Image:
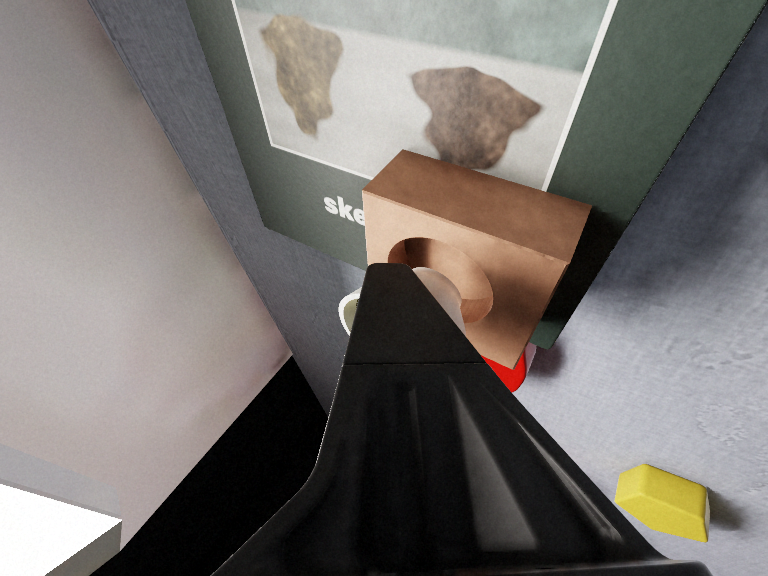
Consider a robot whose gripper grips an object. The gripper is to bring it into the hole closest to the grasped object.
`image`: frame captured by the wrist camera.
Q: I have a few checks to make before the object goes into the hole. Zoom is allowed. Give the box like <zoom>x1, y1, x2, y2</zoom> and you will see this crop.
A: <zoom>340, 120, 570, 350</zoom>
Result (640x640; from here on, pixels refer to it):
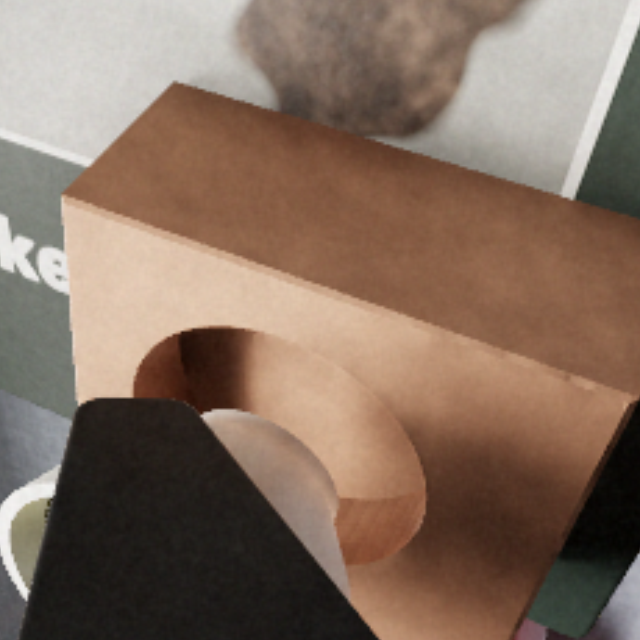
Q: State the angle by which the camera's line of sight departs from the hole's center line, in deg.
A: 53
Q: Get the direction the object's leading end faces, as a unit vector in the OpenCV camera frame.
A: [0.54, -0.67, 0.51]
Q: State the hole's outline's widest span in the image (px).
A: 324
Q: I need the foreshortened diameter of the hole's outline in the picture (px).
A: 197
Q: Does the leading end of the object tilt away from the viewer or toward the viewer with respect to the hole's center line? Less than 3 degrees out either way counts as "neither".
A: neither
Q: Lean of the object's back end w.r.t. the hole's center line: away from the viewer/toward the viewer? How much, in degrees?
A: 1 degree away
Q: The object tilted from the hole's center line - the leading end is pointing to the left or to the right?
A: right
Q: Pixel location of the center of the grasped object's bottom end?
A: (259, 475)
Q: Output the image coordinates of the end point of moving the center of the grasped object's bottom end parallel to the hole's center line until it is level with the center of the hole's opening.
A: (277, 447)
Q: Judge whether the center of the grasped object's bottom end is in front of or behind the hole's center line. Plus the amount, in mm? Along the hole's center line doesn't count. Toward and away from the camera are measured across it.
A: 1.9 mm in front
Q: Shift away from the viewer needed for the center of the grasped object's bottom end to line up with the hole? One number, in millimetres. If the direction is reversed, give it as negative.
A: 1.9
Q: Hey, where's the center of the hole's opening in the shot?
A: (270, 454)
